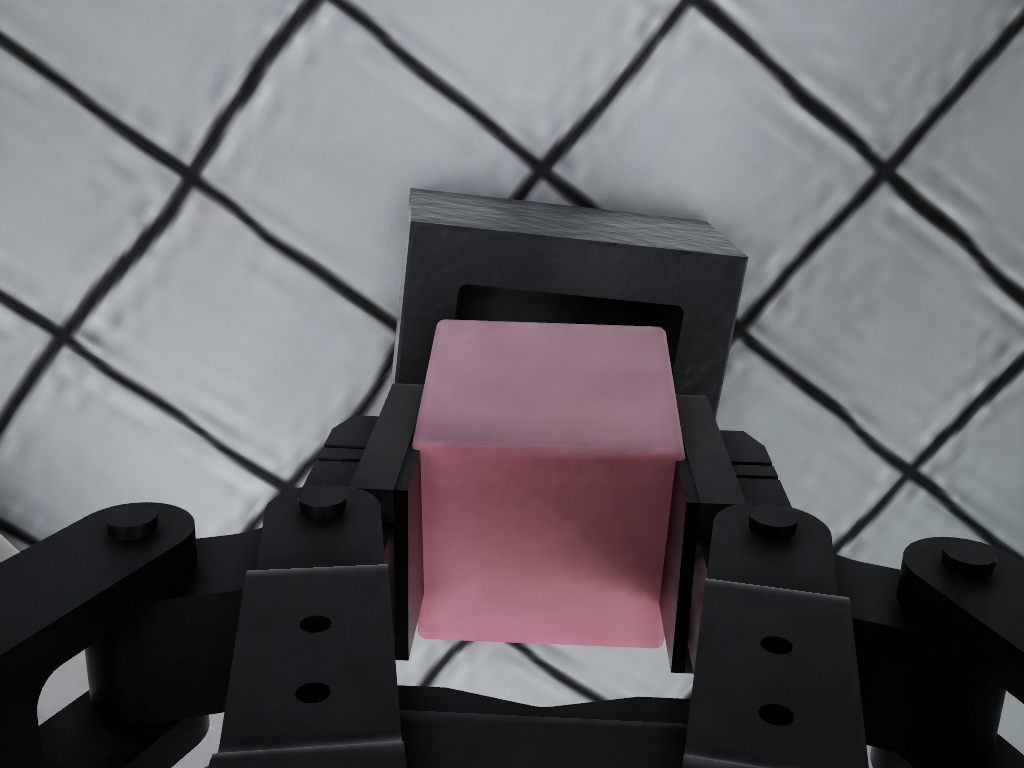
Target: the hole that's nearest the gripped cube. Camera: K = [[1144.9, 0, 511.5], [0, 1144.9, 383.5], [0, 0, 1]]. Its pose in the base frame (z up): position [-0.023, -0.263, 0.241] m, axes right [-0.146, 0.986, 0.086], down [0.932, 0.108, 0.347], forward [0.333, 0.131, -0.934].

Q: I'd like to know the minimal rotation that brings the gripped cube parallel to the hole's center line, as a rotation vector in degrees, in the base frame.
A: [-6, -12, 0]
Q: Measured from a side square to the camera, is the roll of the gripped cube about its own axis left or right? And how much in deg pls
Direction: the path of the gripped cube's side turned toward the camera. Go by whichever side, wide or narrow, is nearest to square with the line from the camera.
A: right, 0.7 degrees
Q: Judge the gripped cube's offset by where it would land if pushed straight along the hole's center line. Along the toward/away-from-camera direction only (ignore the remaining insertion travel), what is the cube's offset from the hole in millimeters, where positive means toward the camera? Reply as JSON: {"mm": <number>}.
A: {"mm": 3.0}
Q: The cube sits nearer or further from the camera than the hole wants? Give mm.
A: Nearer, 3.0 mm.
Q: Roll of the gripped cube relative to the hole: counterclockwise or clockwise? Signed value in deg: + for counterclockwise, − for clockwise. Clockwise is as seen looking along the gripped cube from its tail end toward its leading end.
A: 6.6
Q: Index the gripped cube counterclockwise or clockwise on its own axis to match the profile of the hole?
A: clockwise
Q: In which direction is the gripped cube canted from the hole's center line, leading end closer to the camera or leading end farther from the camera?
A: closer
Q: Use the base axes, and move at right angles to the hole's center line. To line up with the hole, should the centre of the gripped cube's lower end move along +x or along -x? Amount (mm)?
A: +x, 1.7 mm
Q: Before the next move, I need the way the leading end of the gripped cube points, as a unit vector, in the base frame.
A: [-0.20, 0.10, -0.97]
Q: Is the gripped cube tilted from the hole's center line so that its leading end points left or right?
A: right
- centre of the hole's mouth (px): (557, 399)
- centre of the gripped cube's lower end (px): (547, 414)
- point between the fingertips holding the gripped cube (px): (545, 471)
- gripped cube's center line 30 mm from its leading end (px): (544, 540)
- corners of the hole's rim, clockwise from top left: (459, 283), (685, 306), (648, 505), (435, 488)
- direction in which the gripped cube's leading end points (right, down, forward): [0.04, -0.51, 0.86]
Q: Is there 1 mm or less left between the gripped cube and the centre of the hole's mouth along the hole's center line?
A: no
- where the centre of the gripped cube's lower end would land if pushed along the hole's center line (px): (539, 387)
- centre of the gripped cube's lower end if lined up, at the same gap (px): (567, 426)
